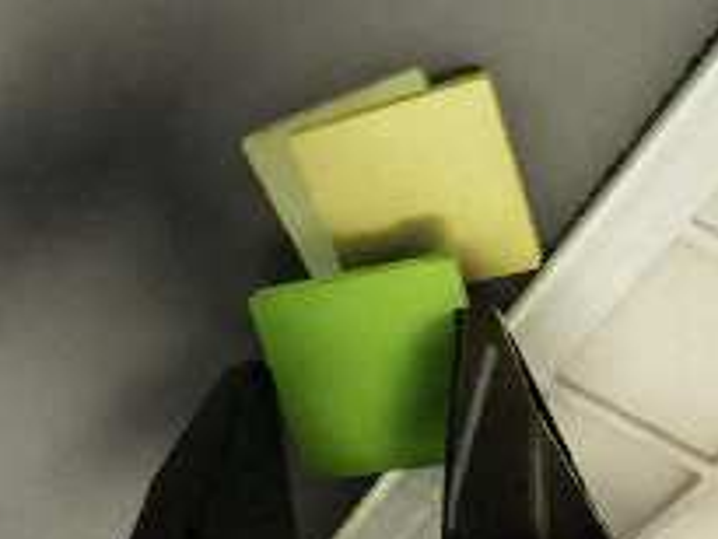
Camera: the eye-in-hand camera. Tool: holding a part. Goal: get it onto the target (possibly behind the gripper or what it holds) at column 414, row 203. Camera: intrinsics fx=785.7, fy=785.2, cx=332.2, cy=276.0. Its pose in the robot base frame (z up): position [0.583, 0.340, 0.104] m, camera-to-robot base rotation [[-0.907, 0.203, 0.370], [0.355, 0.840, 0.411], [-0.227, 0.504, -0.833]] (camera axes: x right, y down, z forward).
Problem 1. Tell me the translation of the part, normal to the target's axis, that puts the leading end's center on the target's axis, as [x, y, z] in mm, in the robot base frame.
[-8.1, -15.5, 0.0]

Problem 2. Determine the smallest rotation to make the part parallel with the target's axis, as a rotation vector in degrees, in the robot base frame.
[-12, 2, 0]

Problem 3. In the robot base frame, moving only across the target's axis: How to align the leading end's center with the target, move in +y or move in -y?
-y

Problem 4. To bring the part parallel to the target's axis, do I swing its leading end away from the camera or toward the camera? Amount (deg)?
toward, 11°

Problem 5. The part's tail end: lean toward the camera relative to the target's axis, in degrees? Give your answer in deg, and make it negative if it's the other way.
+11

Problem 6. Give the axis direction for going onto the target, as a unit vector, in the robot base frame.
[0.00, 0.00, -1.00]

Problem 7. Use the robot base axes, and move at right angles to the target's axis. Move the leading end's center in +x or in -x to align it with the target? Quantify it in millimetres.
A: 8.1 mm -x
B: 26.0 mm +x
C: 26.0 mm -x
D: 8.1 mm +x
A

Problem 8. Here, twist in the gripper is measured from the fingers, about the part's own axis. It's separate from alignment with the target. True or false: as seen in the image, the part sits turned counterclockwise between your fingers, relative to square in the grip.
False

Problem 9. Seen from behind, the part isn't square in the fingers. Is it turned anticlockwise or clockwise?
clockwise

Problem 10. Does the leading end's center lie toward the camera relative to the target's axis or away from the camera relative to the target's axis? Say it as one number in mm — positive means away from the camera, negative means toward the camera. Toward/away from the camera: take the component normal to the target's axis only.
+17.4

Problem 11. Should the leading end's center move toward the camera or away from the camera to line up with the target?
toward

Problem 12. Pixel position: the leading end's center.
[379, 367]

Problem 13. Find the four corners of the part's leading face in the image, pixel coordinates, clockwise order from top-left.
[255, 290], [454, 249], [505, 446], [313, 469]

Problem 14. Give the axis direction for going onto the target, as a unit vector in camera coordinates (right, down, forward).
[0.23, -0.50, 0.83]

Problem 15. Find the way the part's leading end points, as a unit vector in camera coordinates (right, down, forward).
[0.27, -0.31, 0.91]

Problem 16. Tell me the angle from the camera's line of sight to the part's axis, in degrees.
28°

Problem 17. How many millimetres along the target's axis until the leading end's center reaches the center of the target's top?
13.1 mm

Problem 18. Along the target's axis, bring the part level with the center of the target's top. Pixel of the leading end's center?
[395, 312]

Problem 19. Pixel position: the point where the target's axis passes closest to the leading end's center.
[399, 251]
